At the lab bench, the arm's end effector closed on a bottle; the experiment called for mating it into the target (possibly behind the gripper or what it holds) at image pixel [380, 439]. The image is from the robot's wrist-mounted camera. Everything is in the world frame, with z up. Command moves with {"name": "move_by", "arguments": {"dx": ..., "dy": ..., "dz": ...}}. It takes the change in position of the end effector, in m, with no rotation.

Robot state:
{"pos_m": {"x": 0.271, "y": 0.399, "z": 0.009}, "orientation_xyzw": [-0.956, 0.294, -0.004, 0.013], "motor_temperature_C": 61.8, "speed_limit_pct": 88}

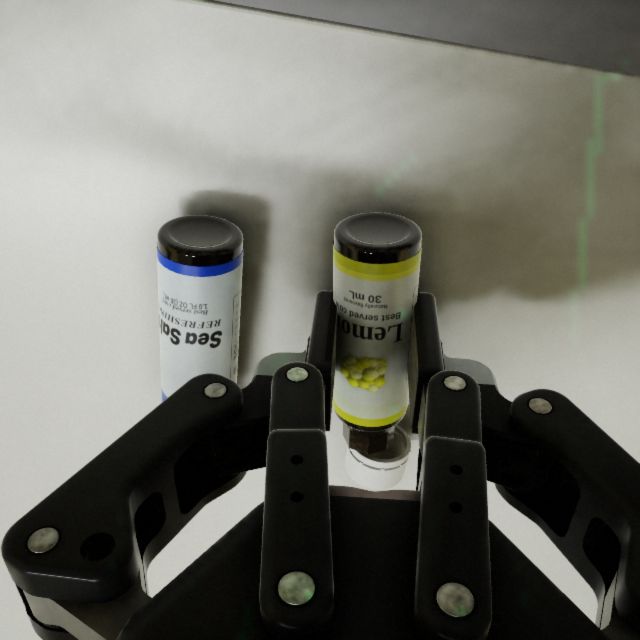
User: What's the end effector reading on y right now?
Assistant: 0.399 m
